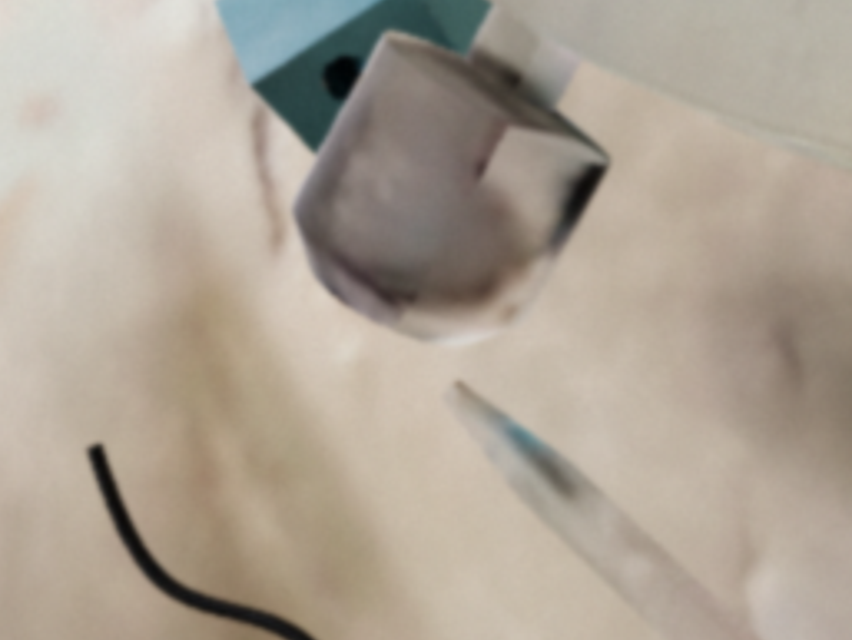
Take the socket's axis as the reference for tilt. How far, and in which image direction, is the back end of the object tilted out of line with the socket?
17° to the right
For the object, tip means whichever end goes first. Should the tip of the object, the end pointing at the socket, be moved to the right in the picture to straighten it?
Yes
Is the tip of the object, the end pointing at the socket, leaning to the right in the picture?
No
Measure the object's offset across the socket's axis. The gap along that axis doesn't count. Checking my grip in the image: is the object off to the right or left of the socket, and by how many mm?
Left, 8.2 mm
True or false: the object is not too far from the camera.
False
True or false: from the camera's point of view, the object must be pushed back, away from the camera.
False
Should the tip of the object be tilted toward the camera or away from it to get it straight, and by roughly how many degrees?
Away from the camera, 14°
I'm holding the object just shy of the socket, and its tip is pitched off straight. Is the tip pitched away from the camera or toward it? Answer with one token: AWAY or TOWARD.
TOWARD
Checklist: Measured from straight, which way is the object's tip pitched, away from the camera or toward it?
The tip is pitched 14° toward the camera.
